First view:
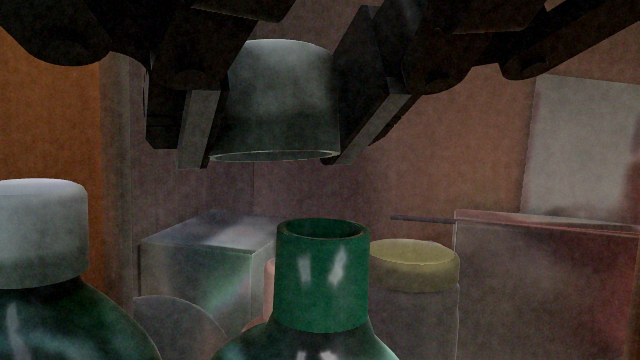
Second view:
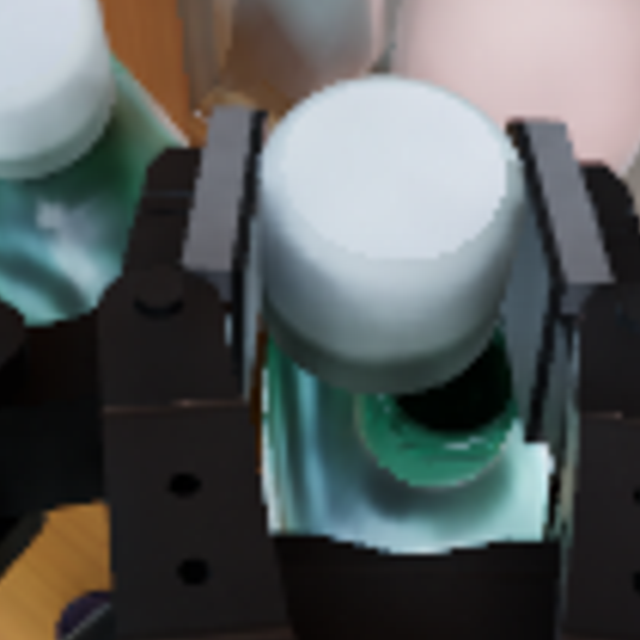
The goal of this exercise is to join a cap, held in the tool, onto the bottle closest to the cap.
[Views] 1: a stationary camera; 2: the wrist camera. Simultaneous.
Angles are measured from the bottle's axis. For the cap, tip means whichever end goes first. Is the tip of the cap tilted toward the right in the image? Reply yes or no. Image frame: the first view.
yes
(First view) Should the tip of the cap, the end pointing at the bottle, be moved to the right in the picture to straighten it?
No
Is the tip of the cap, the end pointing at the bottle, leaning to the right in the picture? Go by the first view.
Yes
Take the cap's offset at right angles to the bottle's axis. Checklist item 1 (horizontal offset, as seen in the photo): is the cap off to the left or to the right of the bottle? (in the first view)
Left
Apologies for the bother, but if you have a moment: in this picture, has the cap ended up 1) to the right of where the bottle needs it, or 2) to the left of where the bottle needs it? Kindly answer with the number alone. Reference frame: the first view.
2
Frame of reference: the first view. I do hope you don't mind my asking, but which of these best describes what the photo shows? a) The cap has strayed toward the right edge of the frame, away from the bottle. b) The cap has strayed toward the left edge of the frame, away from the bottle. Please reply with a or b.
b
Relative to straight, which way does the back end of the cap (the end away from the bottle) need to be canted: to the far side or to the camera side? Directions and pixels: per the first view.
Camera side
